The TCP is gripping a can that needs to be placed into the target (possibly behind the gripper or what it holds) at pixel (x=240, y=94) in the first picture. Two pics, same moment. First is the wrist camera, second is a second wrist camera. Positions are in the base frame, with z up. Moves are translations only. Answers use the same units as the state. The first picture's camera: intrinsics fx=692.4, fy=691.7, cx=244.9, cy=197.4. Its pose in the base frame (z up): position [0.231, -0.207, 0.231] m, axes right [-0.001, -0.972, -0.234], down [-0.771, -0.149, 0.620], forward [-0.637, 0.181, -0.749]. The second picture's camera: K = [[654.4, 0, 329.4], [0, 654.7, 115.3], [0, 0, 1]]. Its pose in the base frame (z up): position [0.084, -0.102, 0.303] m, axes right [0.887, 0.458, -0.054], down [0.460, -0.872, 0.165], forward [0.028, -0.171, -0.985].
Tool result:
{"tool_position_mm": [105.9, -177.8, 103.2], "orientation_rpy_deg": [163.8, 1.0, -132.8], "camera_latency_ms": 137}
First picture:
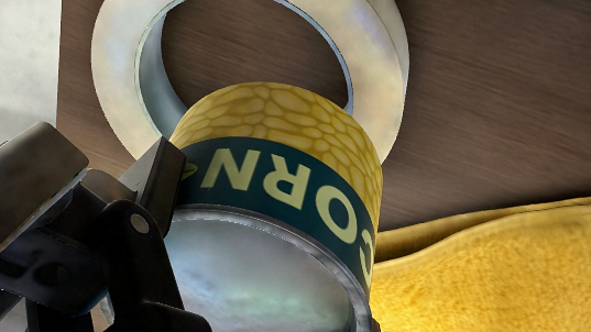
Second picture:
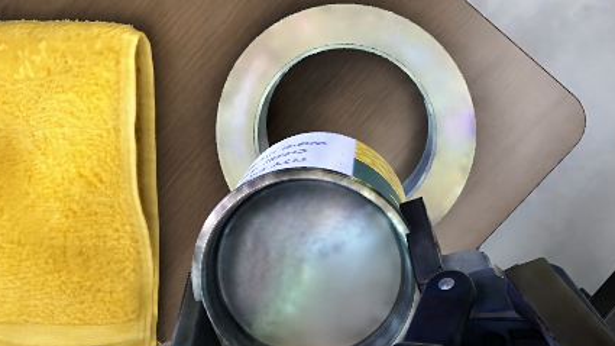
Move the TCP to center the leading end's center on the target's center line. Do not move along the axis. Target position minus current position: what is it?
[-3.2, 21.7, 0.0]

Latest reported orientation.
[163.8, 1.0, -132.8]
